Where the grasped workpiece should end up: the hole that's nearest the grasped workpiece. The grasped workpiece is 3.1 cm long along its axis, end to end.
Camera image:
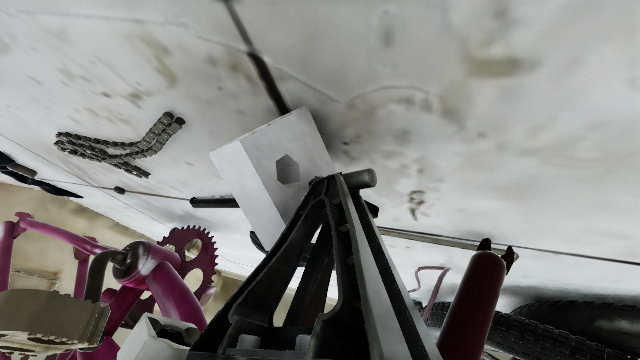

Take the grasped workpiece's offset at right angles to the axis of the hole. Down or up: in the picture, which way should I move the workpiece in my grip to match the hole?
up
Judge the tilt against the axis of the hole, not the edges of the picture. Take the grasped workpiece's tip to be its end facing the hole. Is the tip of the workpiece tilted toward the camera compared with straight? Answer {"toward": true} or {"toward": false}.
{"toward": true}
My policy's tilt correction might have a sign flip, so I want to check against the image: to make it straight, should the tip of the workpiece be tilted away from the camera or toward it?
The tip should be tilted away from the camera.
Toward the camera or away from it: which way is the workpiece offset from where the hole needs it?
Away
